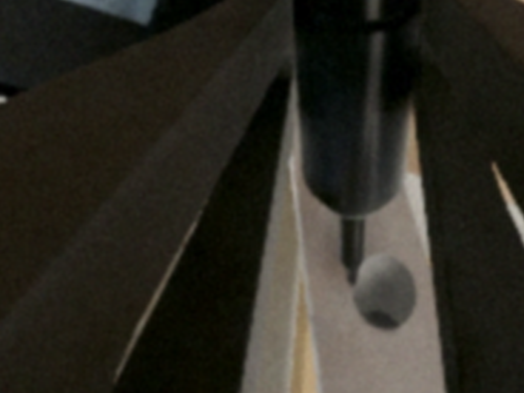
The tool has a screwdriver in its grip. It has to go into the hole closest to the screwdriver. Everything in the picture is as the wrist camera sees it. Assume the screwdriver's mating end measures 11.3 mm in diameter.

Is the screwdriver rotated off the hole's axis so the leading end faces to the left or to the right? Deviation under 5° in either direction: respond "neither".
neither

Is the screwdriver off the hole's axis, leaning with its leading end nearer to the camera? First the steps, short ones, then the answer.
If it were straight, the screwdriver would be seen about 21° from end-on
It's seen about 27° from end-on
Its tail end leans 27 - 21 = 6° further from the camera, so its leading end points nearer to the camera
Final answer: yes
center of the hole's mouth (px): (383,289)
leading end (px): (351,284)
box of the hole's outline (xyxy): [351, 253, 416, 329]
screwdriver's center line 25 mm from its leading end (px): (352,209)
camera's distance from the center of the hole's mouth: 13.1 cm
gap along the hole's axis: 2.0 mm
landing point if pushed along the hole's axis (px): (351,288)
